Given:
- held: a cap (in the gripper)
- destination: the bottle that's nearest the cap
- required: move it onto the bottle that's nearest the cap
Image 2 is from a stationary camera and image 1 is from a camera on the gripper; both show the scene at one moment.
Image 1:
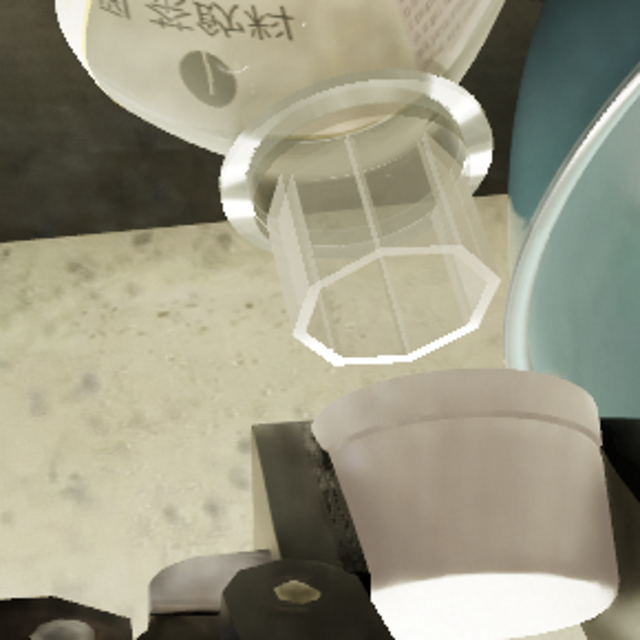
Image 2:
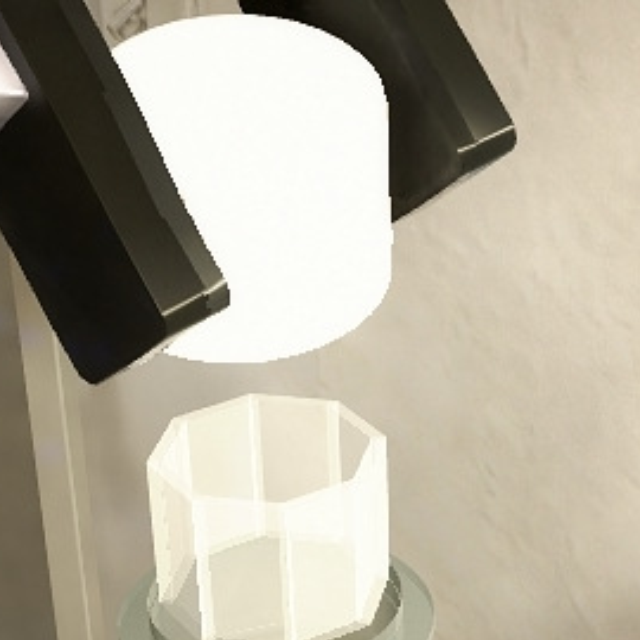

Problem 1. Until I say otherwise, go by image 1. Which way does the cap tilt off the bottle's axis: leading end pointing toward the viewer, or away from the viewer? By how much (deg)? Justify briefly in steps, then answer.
If it were straight, the cap would be seen about 62° from end-on
It's seen about 69° from end-on
Its tail end leans 69 - 62 = 7° away from the viewer, so its leading end points toward the viewer
=> 7° toward

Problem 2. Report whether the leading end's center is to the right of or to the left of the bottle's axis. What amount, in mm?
2.3 mm right

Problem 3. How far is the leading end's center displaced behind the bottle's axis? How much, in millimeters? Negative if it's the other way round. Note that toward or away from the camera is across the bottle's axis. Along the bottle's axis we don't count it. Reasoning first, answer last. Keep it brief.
Image 1: leading end at (451, 422), bottle at (395, 308)
Image 2: leading end at (240, 267), bottle at (266, 448)
Let g be the gap along the axis, d the offset away from image 1's camera, and s the offset to the right in image 1
s ≈ 2.3 mm
In image 1 it looks 13.0 mm out along the axis: 0.84 g + 0.54 d = 13.0
In image 2 it looks 17.5 mm out along the axis: 0.87 g - 0.3 d + 0.4 s = 17.5
Solving: g = 17.8 mm, d = -3.6 mm
=> -3.6

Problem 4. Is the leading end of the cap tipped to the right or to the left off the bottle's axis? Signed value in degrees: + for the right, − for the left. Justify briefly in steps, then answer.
Leading end at (451, 422)
10 mm back along its center line: (461, 514)
If it were straight, that would be at (476, 507)
The difference has a component of 16.6 px to the left
At about 10.09 px/mm, that's 16.6 / 10.09 = 1.6 mm
Its tail end leans asin(1.6 / 10) = 9° that way, so its leading end points to the right
=> 9
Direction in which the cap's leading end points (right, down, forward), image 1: [-0.01, -0.89, 0.45]
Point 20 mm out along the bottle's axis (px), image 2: (257, 265)
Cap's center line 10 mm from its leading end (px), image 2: (235, 181)
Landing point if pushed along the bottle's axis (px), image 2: (248, 428)
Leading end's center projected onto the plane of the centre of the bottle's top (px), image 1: (410, 284)

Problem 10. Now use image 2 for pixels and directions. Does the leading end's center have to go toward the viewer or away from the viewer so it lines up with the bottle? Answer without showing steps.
Toward

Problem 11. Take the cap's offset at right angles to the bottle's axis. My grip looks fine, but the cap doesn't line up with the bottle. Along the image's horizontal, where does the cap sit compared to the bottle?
To the left of it.
